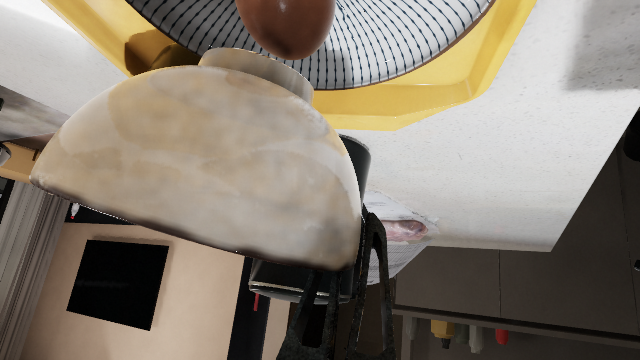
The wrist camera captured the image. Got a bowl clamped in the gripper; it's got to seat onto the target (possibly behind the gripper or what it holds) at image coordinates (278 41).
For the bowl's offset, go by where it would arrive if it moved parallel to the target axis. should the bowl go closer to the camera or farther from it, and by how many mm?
closer to the camera, 4.7 mm
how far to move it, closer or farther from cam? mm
closer, 4.7 mm
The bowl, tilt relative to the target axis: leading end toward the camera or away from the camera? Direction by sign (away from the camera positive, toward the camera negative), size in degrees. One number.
-11
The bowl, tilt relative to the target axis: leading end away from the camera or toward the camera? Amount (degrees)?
Toward, 11°
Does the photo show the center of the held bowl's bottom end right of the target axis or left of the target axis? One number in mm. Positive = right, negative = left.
-4.9
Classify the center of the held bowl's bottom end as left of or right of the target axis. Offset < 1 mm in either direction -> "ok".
Left
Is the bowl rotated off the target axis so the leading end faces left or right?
Right
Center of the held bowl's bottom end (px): (260, 75)
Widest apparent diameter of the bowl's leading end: 118 px
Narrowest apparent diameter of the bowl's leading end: 39 px
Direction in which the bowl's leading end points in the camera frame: [0.24, -0.96, 0.11]
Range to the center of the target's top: 16.3 cm
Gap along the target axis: 15.1 mm
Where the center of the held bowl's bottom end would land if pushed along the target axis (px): (265, 44)
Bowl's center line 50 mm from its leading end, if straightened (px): (238, 191)
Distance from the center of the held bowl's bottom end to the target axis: 6.8 mm
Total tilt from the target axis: 12°
